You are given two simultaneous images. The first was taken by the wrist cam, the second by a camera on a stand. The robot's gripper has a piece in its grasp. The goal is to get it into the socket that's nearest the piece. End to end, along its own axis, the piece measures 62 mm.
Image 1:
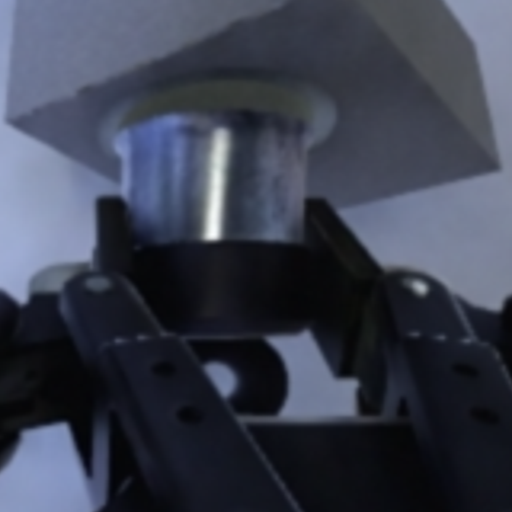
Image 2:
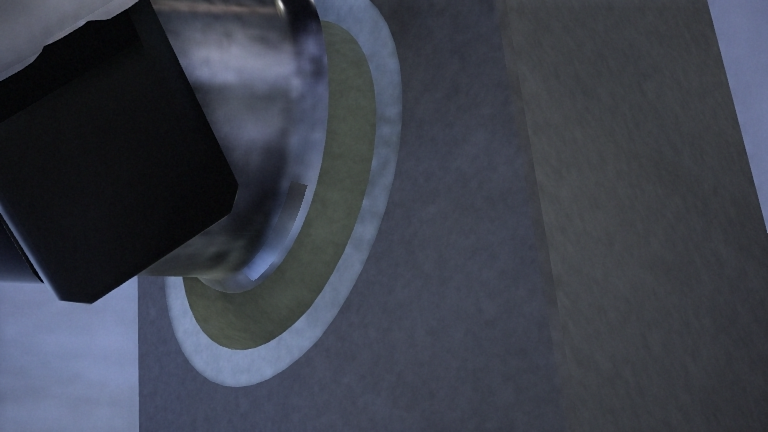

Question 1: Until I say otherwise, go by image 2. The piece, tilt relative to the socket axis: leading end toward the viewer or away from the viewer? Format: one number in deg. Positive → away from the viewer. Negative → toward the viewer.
-1

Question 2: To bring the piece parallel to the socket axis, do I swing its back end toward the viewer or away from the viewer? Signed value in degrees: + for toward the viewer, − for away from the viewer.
+1

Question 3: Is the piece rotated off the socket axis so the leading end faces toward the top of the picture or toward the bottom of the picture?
Up

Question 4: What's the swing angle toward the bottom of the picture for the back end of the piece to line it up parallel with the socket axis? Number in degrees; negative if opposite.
-11

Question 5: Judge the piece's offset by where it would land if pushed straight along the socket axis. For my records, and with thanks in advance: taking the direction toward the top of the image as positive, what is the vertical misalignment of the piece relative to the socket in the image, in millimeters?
+6 mm

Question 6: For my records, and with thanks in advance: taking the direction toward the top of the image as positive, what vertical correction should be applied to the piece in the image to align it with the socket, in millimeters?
-6 mm
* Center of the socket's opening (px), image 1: (213, 131)
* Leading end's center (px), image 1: (212, 140)
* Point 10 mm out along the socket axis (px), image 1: (215, 171)
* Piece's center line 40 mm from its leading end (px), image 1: (214, 328)
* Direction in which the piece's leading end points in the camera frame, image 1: [0.03, -0.97, 0.24]
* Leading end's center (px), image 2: (242, 124)
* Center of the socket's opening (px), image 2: (268, 182)
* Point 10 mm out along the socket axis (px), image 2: (199, 164)
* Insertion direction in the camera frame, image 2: [0.79, 0.21, 0.58]
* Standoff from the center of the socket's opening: 5 mm
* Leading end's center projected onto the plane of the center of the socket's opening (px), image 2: (278, 135)
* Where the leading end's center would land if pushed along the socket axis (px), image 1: (211, 118)

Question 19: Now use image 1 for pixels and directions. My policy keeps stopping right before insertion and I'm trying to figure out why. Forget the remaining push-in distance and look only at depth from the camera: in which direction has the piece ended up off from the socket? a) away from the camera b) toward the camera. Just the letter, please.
b

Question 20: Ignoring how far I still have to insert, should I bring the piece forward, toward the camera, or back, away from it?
I should bring it back.

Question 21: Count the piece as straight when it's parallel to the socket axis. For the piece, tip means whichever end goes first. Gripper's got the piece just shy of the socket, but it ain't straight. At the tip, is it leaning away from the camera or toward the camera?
Toward

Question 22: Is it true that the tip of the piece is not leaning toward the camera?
No
